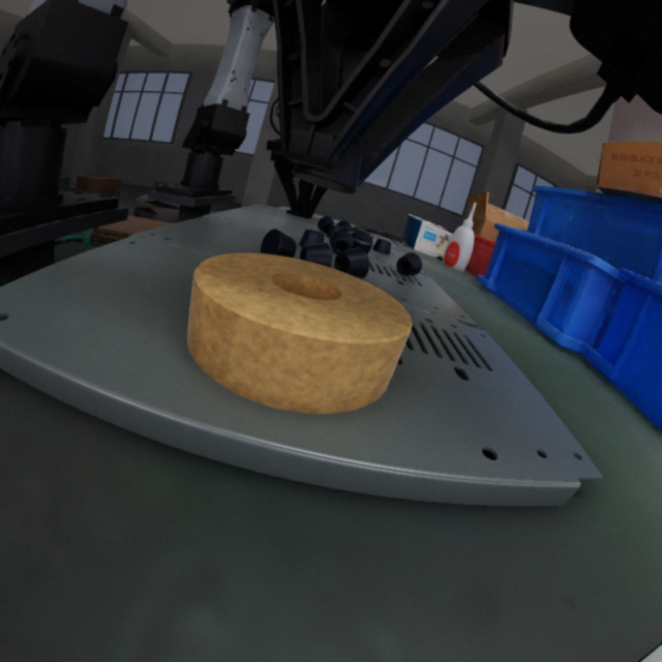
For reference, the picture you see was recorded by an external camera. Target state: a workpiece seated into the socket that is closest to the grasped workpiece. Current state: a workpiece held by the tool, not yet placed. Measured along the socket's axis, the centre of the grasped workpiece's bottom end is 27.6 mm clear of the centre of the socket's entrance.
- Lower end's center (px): [323, 183]
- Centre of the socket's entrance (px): [306, 285]
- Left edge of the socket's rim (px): [271, 276]
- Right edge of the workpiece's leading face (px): [355, 194]
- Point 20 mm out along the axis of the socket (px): [326, 213]
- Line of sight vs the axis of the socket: 73°
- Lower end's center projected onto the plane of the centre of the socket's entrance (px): [298, 276]

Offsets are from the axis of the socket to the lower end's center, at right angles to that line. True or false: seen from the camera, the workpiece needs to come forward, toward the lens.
True

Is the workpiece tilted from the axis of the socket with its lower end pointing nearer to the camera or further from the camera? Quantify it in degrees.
Nearer, 7°

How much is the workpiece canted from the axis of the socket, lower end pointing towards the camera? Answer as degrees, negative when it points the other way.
7

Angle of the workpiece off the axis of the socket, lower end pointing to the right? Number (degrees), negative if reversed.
-3

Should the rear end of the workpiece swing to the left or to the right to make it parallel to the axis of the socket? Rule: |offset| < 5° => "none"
none
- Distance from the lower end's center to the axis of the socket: 6.9 mm
